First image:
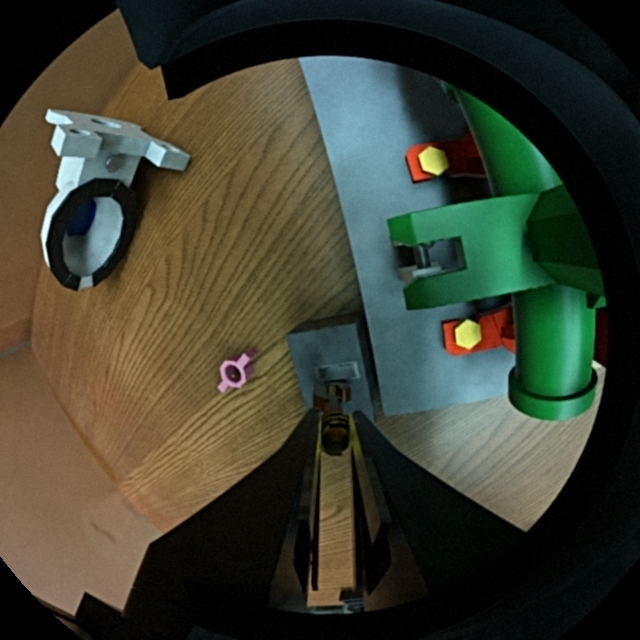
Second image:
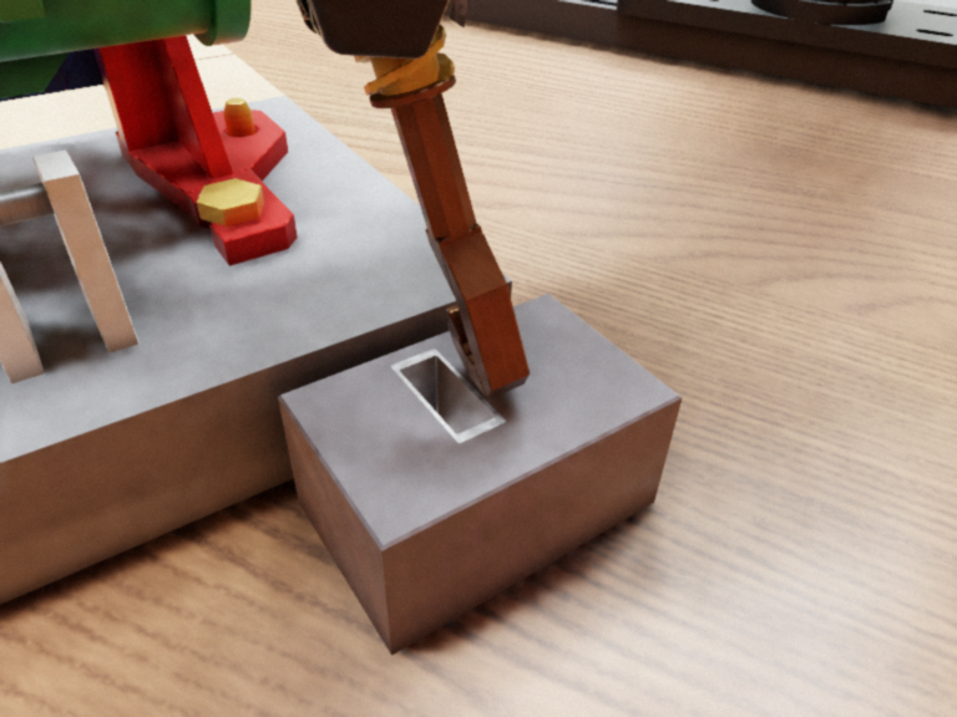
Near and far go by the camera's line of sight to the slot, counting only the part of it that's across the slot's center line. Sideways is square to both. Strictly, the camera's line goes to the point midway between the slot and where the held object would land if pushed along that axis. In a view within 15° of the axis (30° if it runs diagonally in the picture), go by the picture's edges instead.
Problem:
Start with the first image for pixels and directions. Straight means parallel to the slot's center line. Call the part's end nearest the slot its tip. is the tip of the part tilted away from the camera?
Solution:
yes
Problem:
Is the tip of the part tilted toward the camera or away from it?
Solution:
away
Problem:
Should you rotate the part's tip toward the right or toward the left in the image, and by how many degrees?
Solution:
Toward the right, 7°
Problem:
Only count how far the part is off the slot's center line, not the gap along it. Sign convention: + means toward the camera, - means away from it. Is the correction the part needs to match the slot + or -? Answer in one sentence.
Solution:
The correction is +.
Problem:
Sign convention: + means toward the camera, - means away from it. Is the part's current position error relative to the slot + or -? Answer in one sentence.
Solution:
The error is -.
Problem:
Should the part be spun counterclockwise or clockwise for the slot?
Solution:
Counterclockwise
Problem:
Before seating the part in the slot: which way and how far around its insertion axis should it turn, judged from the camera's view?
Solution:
counterclockwise 11°
